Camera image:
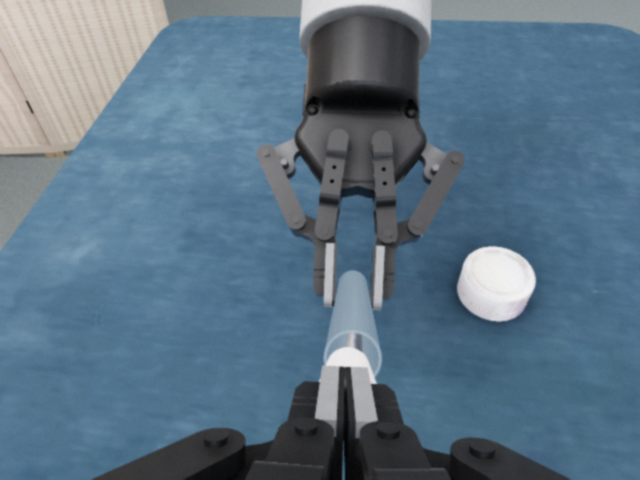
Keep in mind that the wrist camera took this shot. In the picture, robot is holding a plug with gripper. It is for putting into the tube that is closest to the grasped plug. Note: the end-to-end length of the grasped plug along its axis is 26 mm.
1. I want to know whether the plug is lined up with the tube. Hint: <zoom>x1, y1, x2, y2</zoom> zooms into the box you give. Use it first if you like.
<zoom>300, 290, 420, 410</zoom>
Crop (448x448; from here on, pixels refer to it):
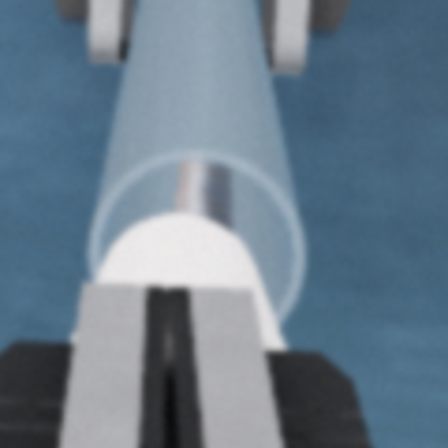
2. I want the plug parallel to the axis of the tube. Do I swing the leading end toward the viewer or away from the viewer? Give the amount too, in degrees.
7.8 degrees away
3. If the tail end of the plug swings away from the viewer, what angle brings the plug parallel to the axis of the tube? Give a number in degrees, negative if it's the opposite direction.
-7.8
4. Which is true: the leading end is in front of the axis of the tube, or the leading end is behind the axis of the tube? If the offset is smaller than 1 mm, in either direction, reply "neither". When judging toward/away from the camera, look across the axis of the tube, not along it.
behind
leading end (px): (179, 286)
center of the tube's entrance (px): (196, 257)
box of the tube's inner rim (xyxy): [101, 162, 291, 352]
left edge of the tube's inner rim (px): (100, 256)
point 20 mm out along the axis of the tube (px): (197, 322)
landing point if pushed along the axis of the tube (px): (179, 273)
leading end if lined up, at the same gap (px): (196, 269)
